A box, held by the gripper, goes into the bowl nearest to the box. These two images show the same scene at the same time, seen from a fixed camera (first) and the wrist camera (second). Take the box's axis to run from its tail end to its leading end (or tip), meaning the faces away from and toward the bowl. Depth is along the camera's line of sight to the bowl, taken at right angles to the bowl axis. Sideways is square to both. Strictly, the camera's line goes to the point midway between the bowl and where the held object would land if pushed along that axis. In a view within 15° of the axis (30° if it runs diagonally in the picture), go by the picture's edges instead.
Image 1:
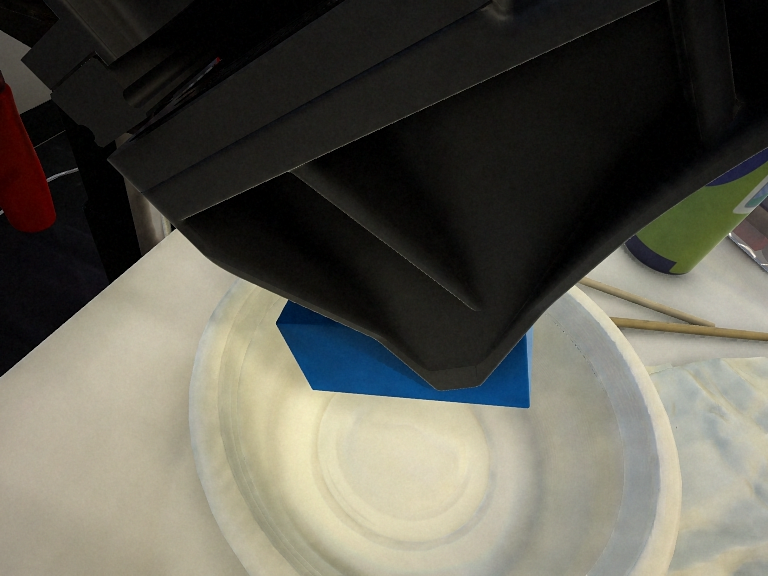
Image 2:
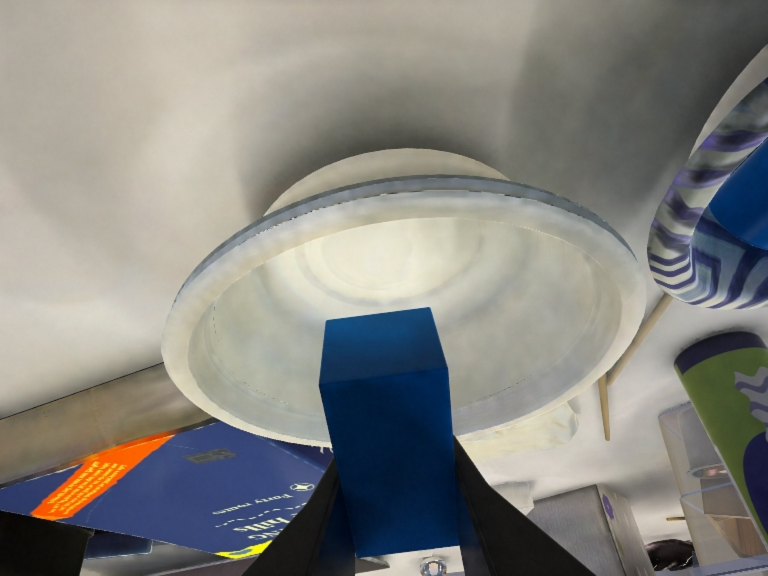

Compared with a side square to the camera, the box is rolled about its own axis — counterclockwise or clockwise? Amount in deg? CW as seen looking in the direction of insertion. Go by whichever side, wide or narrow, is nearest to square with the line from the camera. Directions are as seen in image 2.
2 degrees counterclockwise
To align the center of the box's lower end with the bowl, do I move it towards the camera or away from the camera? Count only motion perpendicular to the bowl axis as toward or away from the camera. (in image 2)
away
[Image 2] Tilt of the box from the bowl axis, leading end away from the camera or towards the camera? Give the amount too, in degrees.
26 degrees away
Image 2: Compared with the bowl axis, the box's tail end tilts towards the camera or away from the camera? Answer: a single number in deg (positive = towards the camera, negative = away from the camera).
26
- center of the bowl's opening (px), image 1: [447, 378]
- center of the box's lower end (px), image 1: [422, 356]
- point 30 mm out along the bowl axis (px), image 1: [481, 324]
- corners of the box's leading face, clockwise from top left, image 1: [342, 317], [533, 322], [530, 409], [311, 391]
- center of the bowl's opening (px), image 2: [406, 368]
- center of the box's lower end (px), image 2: [389, 399]
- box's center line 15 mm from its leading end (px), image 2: [393, 434]
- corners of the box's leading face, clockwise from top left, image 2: [325, 319], [430, 305], [444, 465], [356, 476]
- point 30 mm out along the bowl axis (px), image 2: [418, 456]
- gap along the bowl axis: 1.58 cm
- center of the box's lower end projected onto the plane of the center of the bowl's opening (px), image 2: [385, 353]
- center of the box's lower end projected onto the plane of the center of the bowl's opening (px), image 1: [409, 383]
